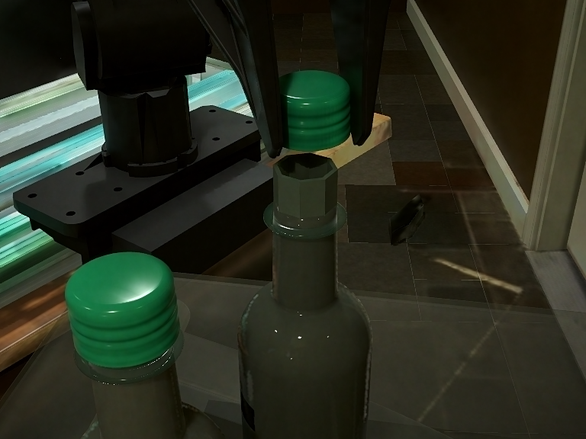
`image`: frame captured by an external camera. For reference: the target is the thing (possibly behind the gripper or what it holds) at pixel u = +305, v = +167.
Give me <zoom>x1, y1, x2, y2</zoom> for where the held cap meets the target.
<zoom>230, 20, 410, 200</zoom>
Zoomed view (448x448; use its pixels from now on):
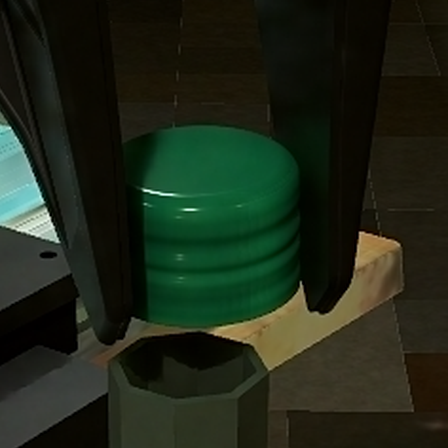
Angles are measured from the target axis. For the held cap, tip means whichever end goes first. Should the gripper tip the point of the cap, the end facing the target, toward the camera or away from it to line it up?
Toward the camera
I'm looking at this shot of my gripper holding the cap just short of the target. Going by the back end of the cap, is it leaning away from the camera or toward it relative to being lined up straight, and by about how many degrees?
Toward the camera, 3°
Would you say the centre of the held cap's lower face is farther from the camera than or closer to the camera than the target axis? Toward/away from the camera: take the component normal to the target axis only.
Farther
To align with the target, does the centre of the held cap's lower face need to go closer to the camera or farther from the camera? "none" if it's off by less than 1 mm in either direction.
Closer
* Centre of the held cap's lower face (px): (200, 281)
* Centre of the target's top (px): (188, 366)
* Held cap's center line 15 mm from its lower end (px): (197, 172)
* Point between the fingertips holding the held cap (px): (232, 313)
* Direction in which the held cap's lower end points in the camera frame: [0.04, 0.83, 0.56]
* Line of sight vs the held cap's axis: 63°
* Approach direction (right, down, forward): [0.01, 0.86, 0.52]
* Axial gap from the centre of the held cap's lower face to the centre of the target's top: 6.7 mm
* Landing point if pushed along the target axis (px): (200, 328)
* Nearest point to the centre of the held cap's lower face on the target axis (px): (188, 318)
